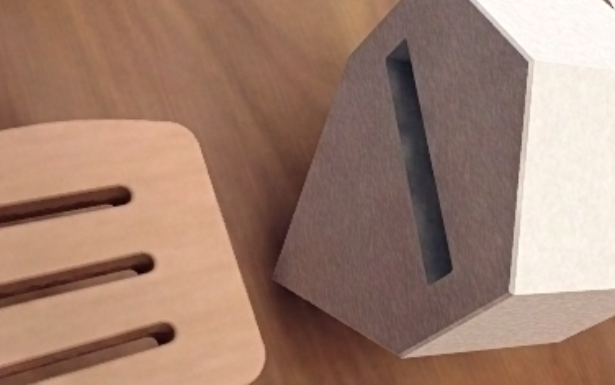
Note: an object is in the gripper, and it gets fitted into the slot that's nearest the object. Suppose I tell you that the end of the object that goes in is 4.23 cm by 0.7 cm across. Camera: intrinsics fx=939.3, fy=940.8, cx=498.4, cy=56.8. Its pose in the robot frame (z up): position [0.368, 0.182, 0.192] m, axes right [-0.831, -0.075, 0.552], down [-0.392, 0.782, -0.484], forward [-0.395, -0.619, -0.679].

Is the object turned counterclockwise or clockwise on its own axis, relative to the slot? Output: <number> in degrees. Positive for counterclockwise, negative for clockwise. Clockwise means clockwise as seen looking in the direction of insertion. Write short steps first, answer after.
Across its leading end, its midline runs from (187, 135) to (262, 374)
Matched to the slot, that would run from (188, 135) to (262, 374)
So it's rolled about 0°
=> 0
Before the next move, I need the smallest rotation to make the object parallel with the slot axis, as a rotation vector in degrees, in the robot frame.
[0, 1, -12]
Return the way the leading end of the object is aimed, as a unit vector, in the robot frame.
[-0.84, -0.53, -0.02]
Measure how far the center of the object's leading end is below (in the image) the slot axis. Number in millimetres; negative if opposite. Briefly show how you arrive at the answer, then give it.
Leading end at (223, 249), slot at (416, 156)
Gap along the axis ≈ 36.3 mm
Pushed straight in, it lands at (439, 244)
Its miss has a component of 88.1 px down in the image
Scale that way ≈ 6.01 px/mm
Offset = 88.1 / 6.01 = 14.7 mm
=> 14.7
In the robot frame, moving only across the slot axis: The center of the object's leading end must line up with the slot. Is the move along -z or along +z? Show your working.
Move down in the image ≈ -14.6 mm, along [-0.32, 0.87, -0.38]
Move farther from the camera ≈ 7.8 mm, along [0.13, -0.36, -0.92]
z: -14.6 × -0.38 + 7.8 × -0.92 = -1.6 mm
=> -z
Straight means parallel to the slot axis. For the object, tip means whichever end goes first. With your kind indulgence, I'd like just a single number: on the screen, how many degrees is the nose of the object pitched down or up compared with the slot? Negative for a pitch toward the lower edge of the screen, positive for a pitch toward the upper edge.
+11°
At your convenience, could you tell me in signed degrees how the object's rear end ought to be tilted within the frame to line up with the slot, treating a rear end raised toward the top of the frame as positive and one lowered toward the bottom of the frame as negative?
+11°
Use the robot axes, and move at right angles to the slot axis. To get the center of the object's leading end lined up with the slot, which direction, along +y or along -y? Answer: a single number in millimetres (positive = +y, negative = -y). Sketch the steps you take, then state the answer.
Move down in the image ≈ -14.6 mm, along [-0.32, 0.87, -0.38]
Move farther from the camera ≈ 7.8 mm, along [0.13, -0.36, -0.92]
y: -14.6 × 0.87 + 7.8 × -0.36 = -15.5 mm
=> -15.5
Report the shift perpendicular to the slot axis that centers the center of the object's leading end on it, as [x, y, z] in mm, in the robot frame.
[5.7, -15.5, -1.7]
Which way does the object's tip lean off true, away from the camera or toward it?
Away
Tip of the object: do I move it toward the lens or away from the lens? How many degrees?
Toward the lens, 6°
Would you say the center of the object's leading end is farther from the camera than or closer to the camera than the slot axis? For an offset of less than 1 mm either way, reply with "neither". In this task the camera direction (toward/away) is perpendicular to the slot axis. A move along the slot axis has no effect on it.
Closer
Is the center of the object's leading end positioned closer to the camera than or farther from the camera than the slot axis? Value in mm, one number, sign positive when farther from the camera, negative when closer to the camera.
-7.8
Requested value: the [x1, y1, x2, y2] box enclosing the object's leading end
[179, 124, 272, 381]
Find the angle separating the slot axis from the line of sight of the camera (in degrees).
59 degrees
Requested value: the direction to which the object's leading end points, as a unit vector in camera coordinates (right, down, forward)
[0.73, -0.08, 0.68]
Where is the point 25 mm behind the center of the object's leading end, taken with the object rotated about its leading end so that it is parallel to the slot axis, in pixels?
(29, 254)
